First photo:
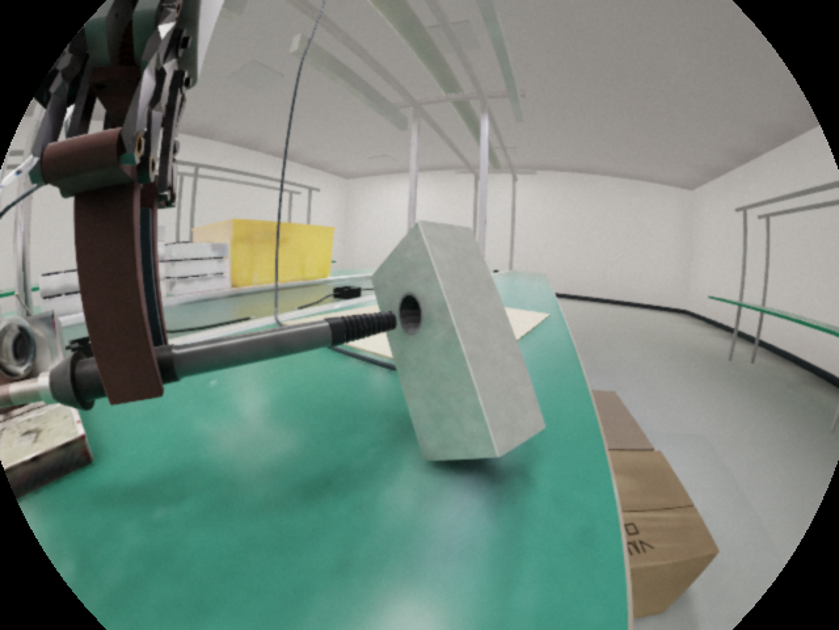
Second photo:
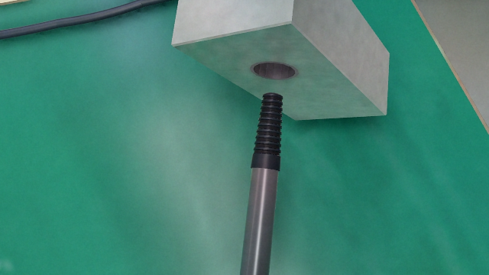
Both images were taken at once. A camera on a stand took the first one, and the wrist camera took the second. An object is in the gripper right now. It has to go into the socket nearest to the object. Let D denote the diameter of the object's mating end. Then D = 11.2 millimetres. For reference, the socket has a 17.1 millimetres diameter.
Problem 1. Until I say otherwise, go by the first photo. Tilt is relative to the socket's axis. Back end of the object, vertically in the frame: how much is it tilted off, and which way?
4.5°, down

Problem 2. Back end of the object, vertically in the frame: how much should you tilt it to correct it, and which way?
4.5°, up

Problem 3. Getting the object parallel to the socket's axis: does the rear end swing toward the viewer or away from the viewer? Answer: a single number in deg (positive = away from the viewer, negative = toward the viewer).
-0.7
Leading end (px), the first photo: x=393, y=320
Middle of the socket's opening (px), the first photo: x=409, y=313
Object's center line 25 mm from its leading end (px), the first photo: x=340, y=330
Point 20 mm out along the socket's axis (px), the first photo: x=371, y=317
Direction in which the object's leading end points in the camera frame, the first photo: [0.80, -0.16, 0.58]
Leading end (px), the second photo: x=273, y=94
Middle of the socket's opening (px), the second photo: x=274, y=71
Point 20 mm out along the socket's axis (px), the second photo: x=269, y=117
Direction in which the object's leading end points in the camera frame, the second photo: [0.11, -0.98, 0.14]
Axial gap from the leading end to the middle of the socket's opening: 0.0093 m
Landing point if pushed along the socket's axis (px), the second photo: x=275, y=72
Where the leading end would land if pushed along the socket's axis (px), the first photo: x=410, y=318
